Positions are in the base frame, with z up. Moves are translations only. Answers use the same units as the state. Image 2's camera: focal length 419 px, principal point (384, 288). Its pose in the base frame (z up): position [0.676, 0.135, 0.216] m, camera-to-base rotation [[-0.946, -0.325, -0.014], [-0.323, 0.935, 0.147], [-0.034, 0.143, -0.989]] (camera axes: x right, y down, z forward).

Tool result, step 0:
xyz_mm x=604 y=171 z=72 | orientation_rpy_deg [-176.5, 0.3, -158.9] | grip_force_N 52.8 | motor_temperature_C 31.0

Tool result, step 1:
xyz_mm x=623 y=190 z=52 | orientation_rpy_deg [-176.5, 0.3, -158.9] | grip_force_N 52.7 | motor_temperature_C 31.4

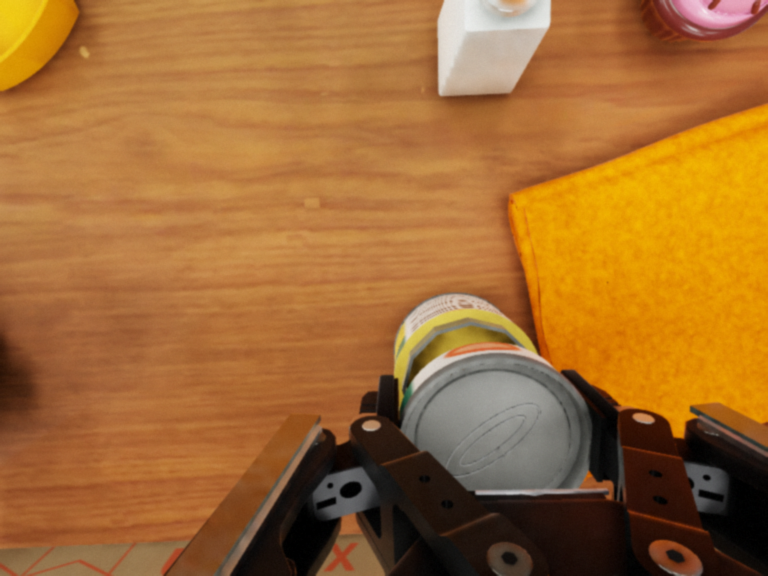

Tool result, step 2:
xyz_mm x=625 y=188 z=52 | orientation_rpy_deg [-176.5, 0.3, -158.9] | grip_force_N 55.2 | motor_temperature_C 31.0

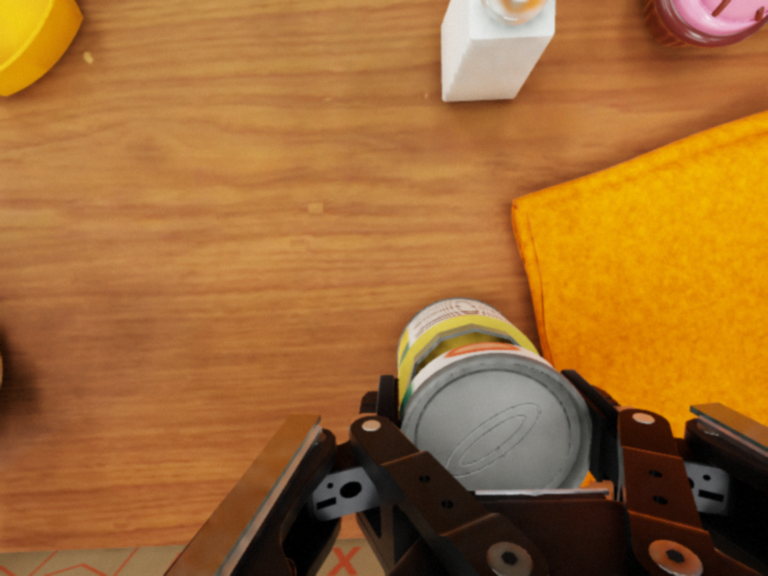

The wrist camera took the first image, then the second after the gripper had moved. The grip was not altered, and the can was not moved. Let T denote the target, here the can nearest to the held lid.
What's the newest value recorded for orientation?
[-176.5, 0.3, -158.9]
